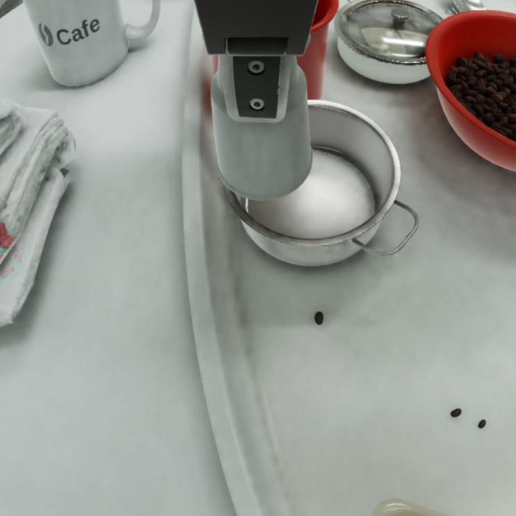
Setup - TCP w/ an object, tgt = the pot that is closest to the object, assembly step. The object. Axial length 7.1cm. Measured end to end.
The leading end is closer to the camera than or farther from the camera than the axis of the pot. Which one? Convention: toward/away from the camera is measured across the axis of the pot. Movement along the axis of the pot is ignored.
Closer
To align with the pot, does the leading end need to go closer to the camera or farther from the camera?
Farther
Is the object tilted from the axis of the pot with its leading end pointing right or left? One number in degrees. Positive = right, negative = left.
0
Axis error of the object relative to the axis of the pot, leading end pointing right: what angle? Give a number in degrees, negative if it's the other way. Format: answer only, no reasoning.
0
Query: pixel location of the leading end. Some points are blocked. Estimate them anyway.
(264, 159)
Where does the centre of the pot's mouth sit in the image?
(311, 163)
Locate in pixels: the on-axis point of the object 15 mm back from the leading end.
(262, 139)
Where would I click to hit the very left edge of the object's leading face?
(217, 161)
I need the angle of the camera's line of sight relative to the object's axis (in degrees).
38
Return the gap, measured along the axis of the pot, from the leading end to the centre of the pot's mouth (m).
0.020
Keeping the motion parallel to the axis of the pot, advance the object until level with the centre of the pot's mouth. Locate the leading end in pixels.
(267, 183)
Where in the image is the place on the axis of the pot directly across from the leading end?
(311, 139)
